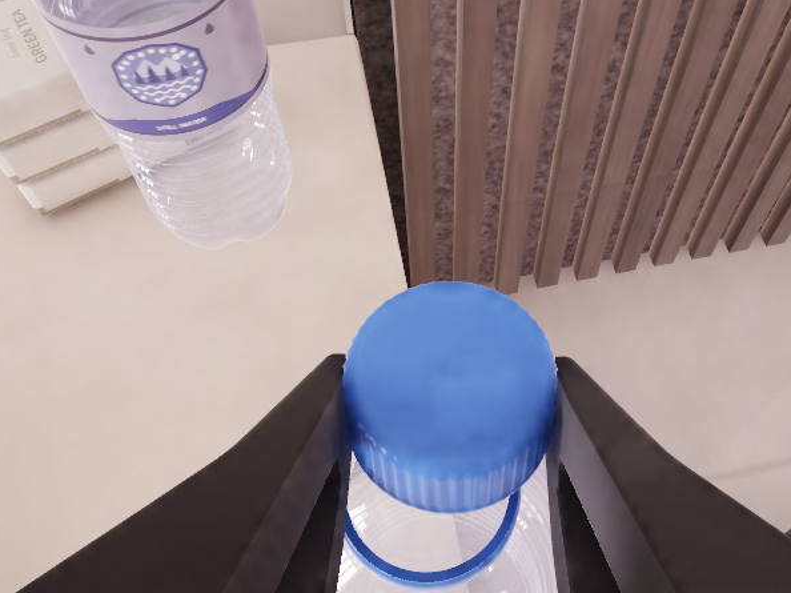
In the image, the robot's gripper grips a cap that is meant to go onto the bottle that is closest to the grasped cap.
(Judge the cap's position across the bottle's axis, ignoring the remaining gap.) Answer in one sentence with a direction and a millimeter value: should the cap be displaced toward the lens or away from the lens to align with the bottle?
It should be displaced 6 mm toward the lens.

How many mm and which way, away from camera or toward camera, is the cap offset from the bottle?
6 mm away from the camera.

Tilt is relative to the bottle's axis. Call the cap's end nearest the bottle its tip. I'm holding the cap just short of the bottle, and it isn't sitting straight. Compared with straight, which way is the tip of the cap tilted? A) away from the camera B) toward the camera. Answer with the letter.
B

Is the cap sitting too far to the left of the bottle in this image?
No
